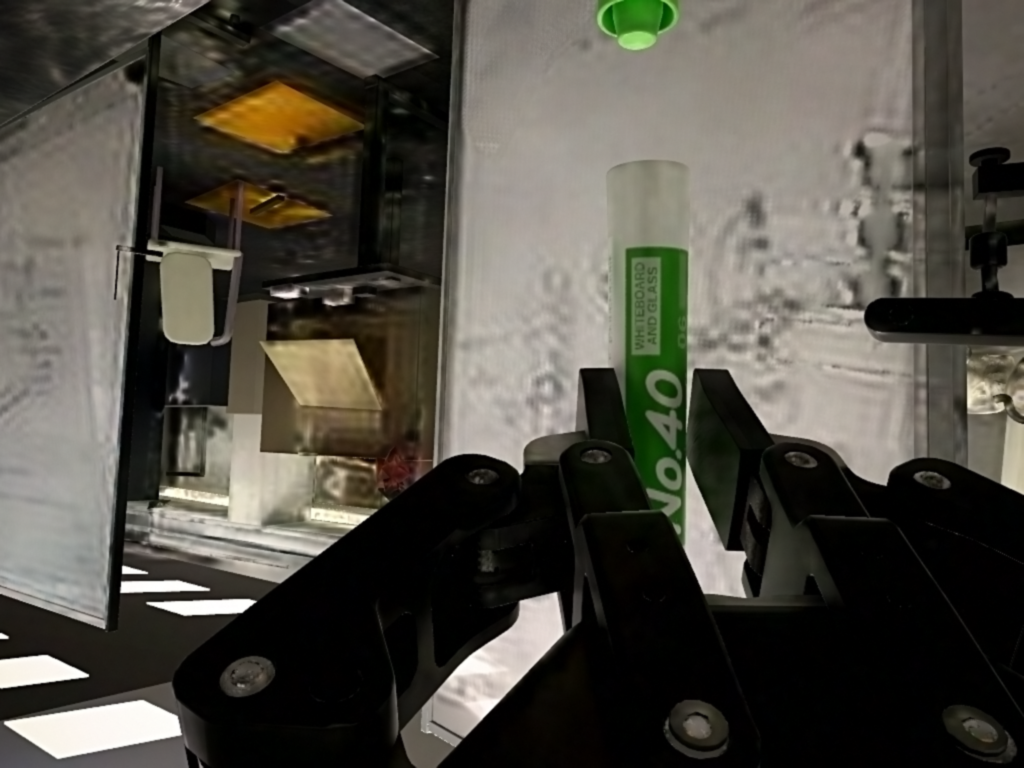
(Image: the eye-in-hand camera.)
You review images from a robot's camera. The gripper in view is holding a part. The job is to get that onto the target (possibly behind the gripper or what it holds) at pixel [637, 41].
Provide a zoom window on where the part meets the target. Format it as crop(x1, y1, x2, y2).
crop(500, 0, 960, 460)
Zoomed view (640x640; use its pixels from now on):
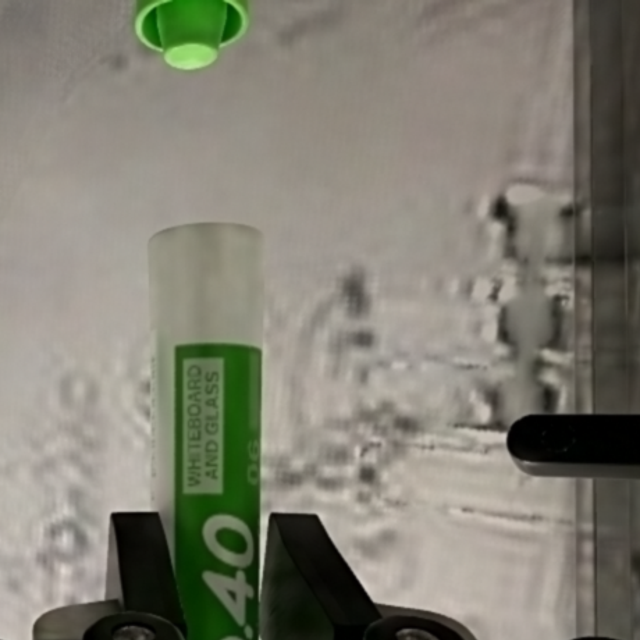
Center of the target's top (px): (190, 57)
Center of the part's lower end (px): (206, 237)
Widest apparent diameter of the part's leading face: 118 px
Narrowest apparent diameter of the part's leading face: 33 px
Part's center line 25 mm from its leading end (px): (205, 395)
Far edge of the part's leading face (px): (205, 253)
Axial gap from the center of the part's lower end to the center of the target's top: 32.6 mm
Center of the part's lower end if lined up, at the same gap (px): (186, 249)
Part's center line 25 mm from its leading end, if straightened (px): (203, 393)
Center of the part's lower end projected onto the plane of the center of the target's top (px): (210, 39)
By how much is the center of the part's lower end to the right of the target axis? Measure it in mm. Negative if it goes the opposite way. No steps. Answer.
3.1
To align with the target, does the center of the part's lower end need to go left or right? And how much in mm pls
3.1 mm left
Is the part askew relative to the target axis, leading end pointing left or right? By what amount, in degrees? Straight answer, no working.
1 deg left
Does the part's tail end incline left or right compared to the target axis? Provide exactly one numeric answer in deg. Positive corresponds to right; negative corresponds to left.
1
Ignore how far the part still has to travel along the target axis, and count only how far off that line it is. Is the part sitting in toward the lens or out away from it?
in
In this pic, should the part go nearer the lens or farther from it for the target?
Farther
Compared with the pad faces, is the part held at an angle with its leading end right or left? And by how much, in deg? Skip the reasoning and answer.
0 deg
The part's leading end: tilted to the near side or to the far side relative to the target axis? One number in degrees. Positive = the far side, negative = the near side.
-4
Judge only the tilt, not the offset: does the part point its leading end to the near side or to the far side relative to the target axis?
Near side
